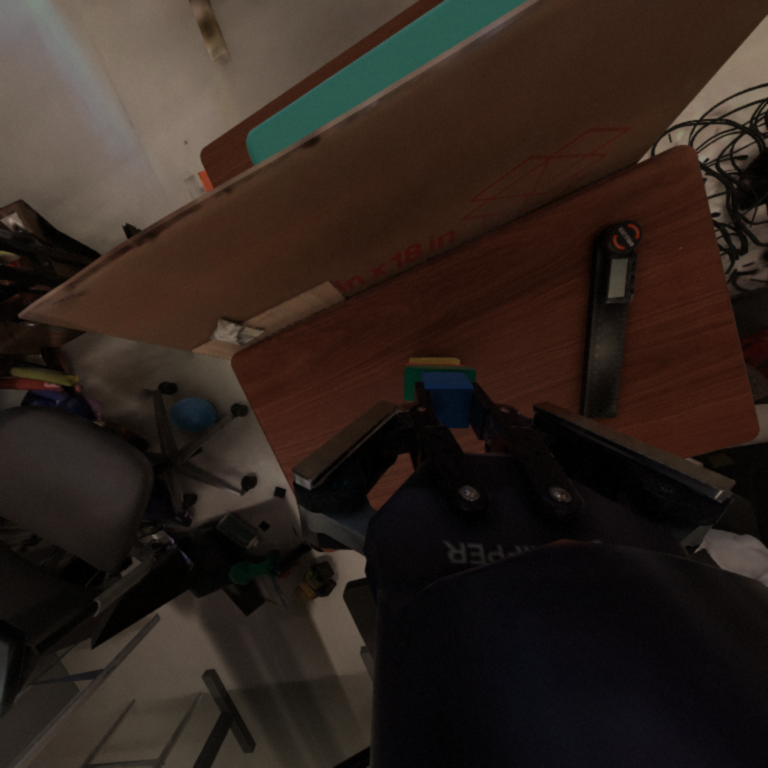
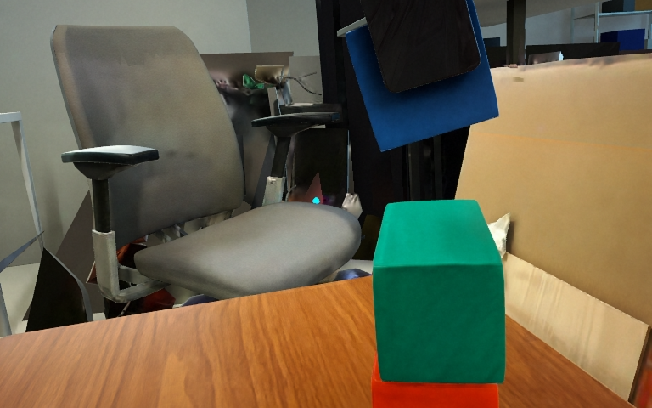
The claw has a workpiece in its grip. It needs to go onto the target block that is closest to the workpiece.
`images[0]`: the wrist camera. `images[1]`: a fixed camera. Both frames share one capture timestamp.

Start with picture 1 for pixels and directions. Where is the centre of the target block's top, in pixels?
(439, 385)

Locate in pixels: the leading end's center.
(440, 390)

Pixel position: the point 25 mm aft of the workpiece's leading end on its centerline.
(447, 406)

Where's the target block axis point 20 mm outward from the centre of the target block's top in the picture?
(441, 390)

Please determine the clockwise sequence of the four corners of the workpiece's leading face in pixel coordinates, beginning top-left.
(421, 371), (463, 371), (459, 407), (419, 407)

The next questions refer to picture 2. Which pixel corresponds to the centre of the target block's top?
(433, 225)

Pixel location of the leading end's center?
(435, 124)

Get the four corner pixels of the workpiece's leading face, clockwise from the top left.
(385, 130), (483, 99), (501, 116), (379, 152)

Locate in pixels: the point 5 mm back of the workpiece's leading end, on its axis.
(430, 105)

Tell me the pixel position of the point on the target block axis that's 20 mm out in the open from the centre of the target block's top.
(430, 151)

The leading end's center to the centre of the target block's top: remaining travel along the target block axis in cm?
2.69 cm

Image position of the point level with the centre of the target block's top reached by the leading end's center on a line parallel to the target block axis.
(439, 223)

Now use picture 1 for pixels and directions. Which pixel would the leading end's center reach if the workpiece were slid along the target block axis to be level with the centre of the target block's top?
(437, 383)

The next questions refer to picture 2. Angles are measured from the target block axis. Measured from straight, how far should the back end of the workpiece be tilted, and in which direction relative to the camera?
4.9°, away from the camera

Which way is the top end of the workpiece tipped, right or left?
It's tipped left.

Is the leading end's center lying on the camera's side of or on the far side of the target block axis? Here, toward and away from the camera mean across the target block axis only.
Far side

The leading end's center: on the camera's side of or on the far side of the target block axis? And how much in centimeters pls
Far side, 0.14 cm
